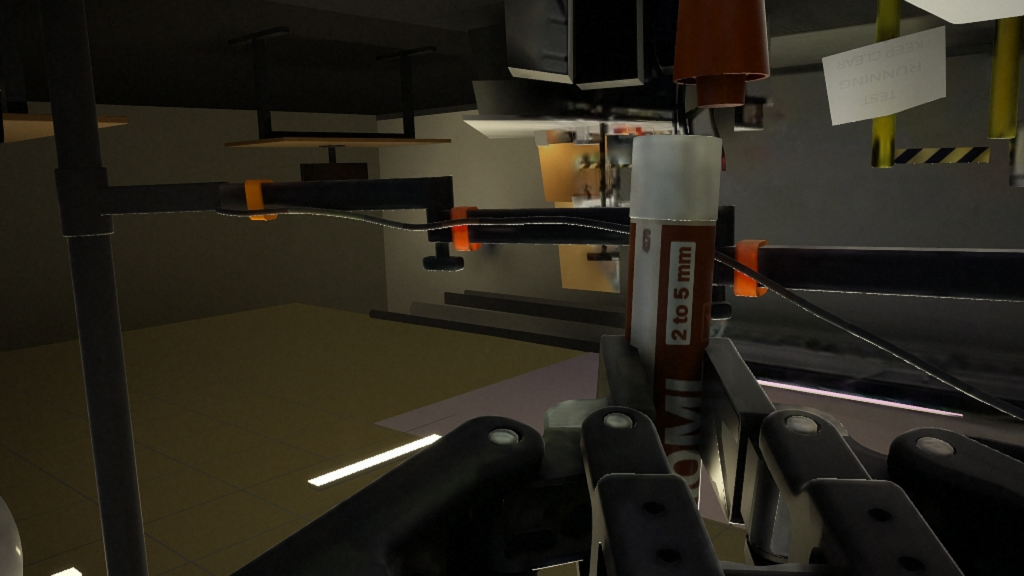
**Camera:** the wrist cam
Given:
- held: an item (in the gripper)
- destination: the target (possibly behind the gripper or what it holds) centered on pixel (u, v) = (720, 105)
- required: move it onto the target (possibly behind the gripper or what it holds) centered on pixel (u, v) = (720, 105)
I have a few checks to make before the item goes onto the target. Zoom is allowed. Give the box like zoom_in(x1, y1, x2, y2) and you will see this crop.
zoom_in(570, 70, 800, 300)
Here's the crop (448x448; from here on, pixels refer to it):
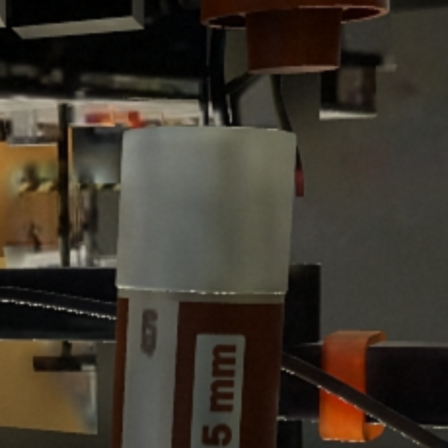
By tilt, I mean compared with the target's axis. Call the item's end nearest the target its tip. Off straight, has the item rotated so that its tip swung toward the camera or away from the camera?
Away from the camera
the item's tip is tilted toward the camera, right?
no
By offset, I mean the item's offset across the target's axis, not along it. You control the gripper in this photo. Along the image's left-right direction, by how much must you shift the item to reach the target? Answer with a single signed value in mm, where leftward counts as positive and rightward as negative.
-8.5 mm
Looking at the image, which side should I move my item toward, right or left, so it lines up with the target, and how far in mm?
Right, 8.5 mm
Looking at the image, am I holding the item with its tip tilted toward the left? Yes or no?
No
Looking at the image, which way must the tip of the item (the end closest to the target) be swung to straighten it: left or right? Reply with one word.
left
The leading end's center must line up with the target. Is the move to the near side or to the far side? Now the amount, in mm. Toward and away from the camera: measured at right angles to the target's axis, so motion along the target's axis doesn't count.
Can't tell exactly from this view: somewhere between 3.0 mm to the near side and 8.0 mm to the far side. A closer look or another angle would help.
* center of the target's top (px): (293, 69)
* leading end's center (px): (209, 132)
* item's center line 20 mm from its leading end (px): (198, 323)
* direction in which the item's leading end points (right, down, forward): [0.03, -0.99, -0.12]
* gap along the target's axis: 5.9 mm
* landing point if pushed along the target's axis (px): (208, 74)
